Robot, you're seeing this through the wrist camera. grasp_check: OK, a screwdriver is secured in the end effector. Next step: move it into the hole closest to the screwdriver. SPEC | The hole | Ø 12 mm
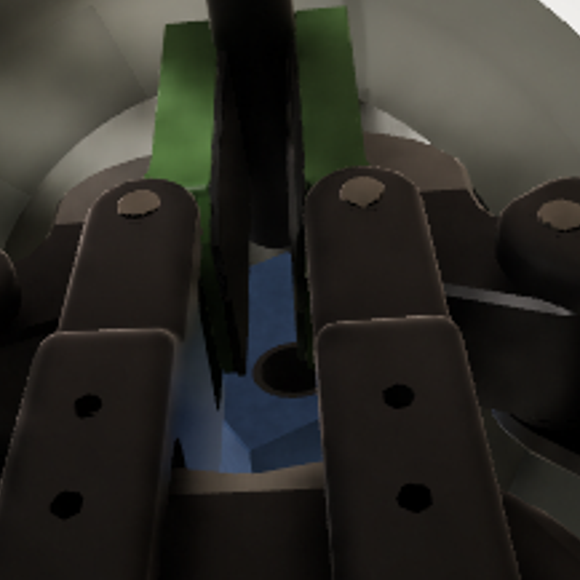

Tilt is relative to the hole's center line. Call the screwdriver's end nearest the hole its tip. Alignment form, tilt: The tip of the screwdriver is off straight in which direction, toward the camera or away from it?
The tip is off straight by 15° away from the camera.
